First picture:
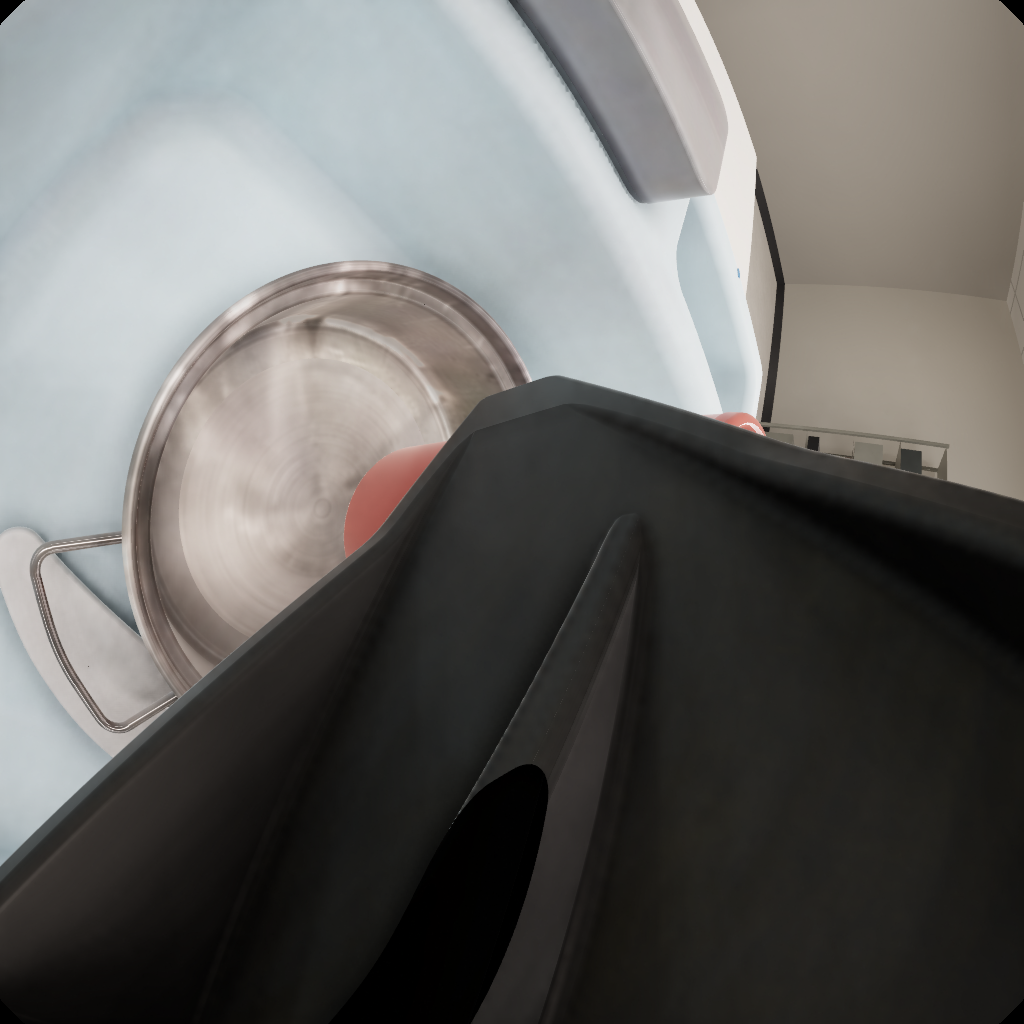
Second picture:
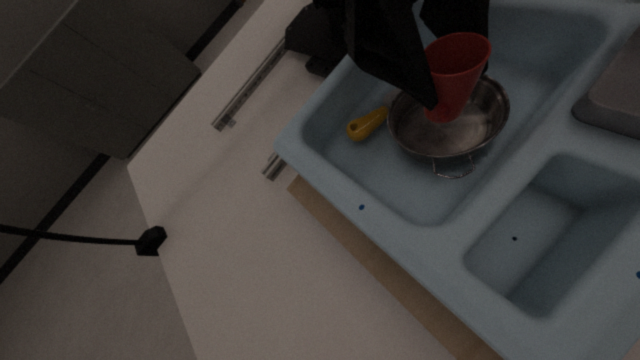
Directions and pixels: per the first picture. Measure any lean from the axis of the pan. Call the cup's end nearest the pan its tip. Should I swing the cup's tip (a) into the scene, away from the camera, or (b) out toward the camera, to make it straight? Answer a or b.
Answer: b
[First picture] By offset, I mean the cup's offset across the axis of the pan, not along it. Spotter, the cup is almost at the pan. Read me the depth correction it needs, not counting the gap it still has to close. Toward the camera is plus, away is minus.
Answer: +1.4 mm
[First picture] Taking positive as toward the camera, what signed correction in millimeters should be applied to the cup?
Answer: +1.4 mm
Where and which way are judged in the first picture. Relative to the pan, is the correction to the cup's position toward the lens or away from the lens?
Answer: Toward the lens
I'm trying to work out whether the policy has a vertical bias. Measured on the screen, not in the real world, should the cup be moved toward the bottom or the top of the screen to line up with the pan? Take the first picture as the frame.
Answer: Bottom
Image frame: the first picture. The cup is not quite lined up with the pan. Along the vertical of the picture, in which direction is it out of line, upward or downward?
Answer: Upward
